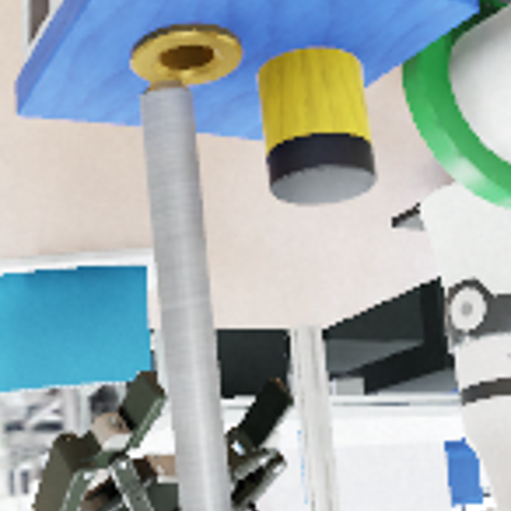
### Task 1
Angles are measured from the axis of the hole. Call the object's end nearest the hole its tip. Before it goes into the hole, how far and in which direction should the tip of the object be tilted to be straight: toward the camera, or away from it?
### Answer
15.8° away from the camera
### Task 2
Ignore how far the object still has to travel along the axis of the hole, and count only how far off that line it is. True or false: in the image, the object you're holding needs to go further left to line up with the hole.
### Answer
False
